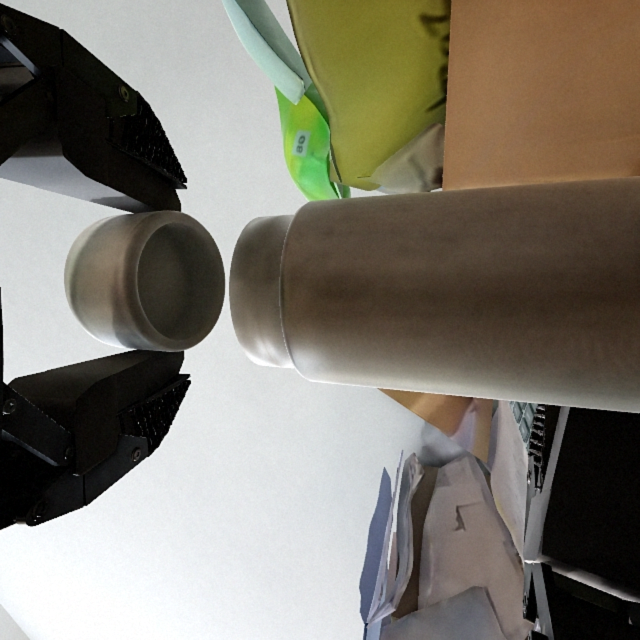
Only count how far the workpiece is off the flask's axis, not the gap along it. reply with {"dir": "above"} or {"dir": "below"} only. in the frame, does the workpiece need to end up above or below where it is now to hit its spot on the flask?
{"dir": "below"}
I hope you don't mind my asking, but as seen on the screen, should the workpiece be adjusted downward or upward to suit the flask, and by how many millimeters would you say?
Downward, 4.1 mm
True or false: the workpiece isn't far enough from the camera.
False
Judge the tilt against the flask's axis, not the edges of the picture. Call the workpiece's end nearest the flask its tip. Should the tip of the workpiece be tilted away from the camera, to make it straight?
Yes
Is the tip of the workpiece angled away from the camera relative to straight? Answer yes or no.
no
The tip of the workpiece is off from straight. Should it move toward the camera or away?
away
